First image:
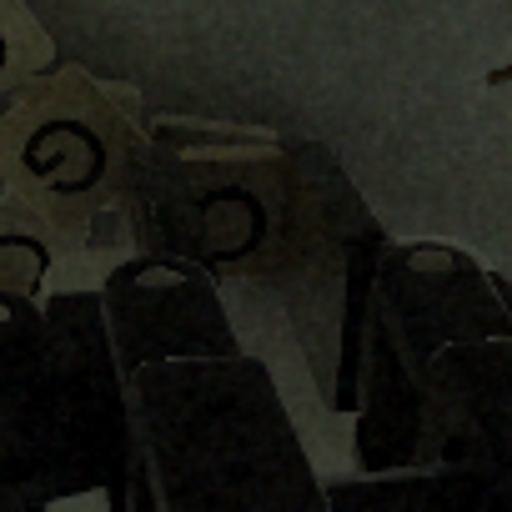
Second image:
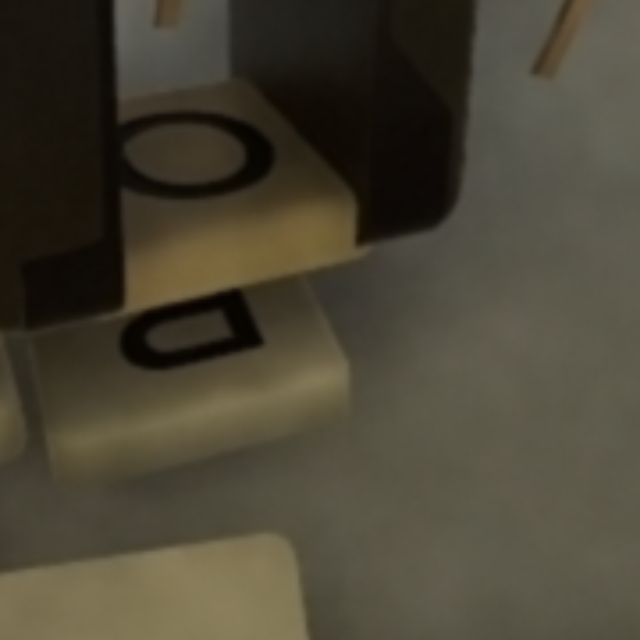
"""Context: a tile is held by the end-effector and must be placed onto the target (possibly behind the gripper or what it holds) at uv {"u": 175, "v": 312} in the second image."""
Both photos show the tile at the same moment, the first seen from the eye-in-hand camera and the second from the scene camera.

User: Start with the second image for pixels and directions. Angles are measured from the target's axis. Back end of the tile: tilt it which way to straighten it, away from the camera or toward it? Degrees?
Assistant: Toward the camera, 3°

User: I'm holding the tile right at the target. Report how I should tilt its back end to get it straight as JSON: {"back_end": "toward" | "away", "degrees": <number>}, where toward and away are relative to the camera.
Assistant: {"back_end": "toward", "degrees": 3}

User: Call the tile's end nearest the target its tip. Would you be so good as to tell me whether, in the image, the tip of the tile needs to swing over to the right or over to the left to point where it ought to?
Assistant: It needs to swing 4° over to the right.

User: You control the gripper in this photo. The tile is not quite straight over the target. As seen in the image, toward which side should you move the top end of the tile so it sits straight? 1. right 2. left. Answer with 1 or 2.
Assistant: 2

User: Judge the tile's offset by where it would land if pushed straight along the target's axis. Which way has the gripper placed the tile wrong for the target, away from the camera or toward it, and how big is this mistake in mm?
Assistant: Away from the camera, 1.1 mm.

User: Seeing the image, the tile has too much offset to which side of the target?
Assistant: The right

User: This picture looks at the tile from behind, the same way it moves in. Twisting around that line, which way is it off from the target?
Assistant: Counterclockwise.

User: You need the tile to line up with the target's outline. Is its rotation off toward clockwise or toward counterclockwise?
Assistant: It's off toward counterclockwise.

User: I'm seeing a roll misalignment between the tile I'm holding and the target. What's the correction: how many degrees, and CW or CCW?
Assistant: 8° CW
